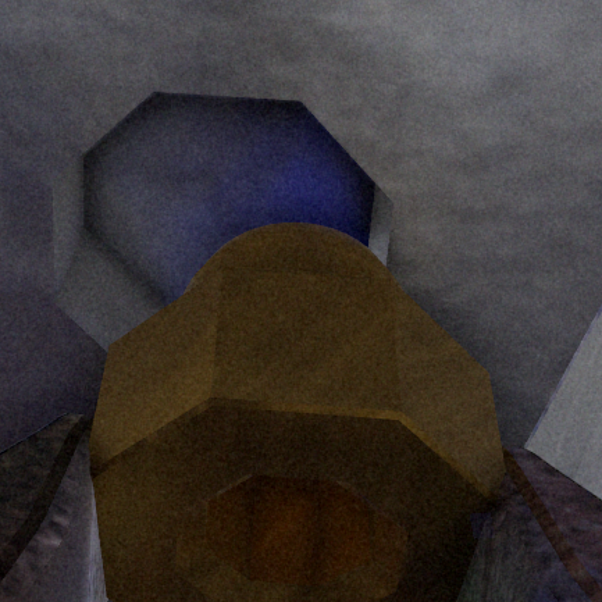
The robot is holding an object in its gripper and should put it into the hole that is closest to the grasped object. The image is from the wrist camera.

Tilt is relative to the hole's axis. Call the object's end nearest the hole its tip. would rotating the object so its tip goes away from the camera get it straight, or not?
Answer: yes

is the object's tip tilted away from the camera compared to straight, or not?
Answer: no

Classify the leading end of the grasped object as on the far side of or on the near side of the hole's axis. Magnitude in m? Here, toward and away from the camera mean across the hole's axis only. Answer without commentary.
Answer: far side, 0.002 m
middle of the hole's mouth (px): (218, 254)
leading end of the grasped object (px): (294, 298)
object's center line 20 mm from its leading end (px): (289, 524)
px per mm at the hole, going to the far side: 12.3
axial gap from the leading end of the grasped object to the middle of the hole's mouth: 0.002 m
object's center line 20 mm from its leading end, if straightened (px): (294, 473)
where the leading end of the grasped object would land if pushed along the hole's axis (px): (294, 281)
